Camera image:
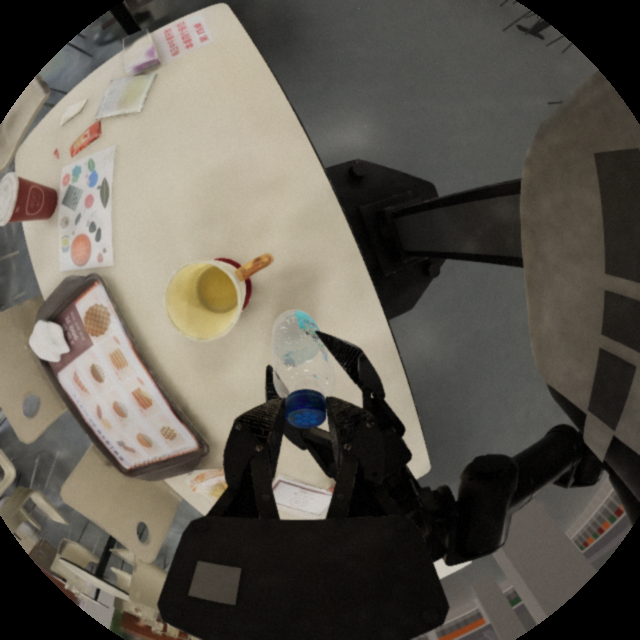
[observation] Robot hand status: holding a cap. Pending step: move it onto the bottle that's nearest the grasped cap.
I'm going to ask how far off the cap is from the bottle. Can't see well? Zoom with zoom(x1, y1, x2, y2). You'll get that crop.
zoom(250, 360, 350, 460)
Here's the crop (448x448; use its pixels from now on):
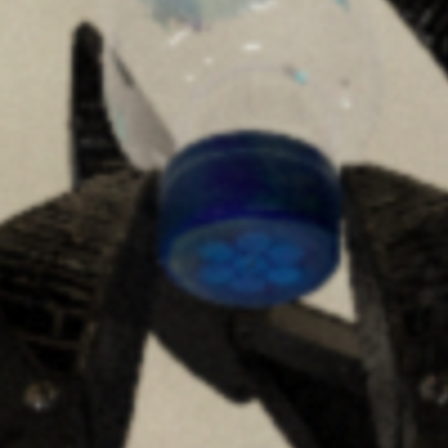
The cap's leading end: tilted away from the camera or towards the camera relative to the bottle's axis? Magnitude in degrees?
towards, 19 deg
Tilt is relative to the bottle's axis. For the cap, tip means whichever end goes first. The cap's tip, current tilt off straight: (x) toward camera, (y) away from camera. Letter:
x
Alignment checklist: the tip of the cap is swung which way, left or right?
right
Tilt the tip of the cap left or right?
Left
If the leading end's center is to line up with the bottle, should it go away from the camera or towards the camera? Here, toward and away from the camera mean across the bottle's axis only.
away
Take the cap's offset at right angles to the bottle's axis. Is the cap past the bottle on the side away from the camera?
No
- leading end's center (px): [250, 185]
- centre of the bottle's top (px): [267, 175]
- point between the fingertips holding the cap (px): [250, 184]
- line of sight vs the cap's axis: 53 deg
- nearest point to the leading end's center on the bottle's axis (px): [273, 198]
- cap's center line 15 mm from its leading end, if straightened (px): [260, 233]
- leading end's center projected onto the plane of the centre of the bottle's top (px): [245, 162]
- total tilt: 21 deg
